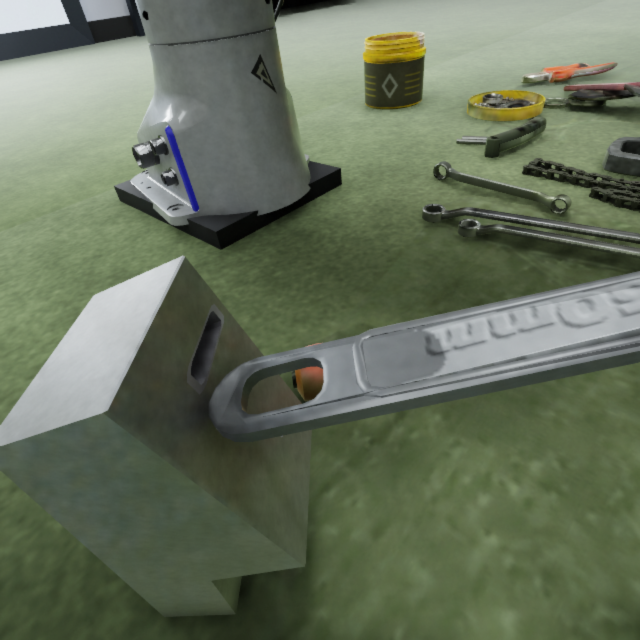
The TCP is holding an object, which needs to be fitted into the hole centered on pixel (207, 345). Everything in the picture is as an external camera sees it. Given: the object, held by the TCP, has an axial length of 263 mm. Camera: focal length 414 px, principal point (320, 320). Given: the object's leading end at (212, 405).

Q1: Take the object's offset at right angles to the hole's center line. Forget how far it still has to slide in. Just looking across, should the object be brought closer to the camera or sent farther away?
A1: farther away

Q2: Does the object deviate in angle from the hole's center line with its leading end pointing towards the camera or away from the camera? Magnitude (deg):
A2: towards, 5°

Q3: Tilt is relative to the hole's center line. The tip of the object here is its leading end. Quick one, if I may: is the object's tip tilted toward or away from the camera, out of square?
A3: Toward

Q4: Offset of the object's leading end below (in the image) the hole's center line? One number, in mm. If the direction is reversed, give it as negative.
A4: 15.8

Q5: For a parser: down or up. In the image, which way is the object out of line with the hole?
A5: down

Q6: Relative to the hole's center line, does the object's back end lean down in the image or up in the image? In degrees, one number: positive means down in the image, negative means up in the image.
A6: 5

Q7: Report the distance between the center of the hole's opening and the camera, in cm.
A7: 11.9 cm

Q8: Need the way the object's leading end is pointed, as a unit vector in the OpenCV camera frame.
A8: [-0.95, 0.23, 0.21]

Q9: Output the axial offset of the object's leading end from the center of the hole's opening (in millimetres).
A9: 0.7 mm

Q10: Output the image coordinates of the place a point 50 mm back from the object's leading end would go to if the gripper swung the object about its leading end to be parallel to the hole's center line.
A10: (398, 349)

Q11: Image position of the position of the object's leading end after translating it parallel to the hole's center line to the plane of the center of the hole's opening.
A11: (210, 406)
